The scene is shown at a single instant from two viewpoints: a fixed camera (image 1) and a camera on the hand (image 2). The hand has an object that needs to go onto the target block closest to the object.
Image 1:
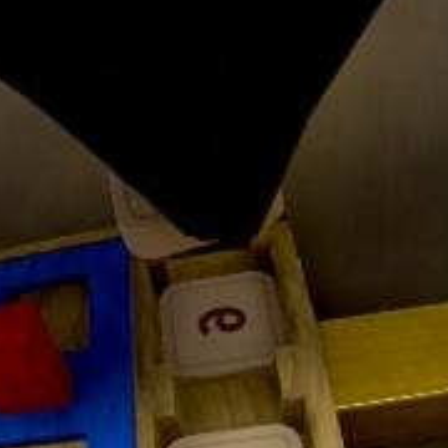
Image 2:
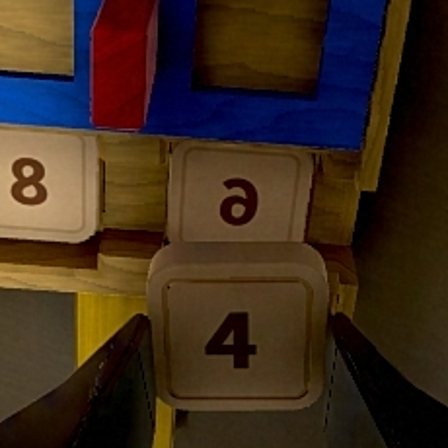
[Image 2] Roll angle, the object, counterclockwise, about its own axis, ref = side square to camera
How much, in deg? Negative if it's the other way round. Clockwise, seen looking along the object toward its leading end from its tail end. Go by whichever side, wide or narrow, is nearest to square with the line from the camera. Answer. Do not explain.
1

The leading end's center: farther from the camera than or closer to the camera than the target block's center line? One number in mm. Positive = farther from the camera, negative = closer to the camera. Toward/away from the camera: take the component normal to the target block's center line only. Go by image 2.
-0.1

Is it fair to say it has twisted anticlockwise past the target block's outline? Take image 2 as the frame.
Yes

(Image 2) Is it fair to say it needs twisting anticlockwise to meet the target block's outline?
No

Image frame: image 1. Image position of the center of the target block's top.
(221, 321)

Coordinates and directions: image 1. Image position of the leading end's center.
(195, 193)

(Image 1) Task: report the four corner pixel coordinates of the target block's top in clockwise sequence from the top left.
(156, 285), (272, 266), (294, 362), (162, 382)

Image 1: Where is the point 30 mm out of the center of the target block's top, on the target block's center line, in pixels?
(202, 223)

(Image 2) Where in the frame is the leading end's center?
(237, 315)

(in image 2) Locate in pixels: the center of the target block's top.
(238, 201)

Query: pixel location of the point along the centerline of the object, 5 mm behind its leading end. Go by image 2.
(237, 332)

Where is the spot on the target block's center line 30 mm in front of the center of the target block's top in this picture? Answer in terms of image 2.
(238, 288)

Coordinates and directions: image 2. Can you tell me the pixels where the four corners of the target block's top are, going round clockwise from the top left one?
(170, 132), (318, 142), (300, 265), (164, 256)

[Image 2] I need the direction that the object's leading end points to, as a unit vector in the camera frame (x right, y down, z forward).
[0.02, -0.47, 0.89]

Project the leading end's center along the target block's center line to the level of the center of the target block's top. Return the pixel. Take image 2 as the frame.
(238, 201)

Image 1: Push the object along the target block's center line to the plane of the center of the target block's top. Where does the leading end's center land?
(220, 321)
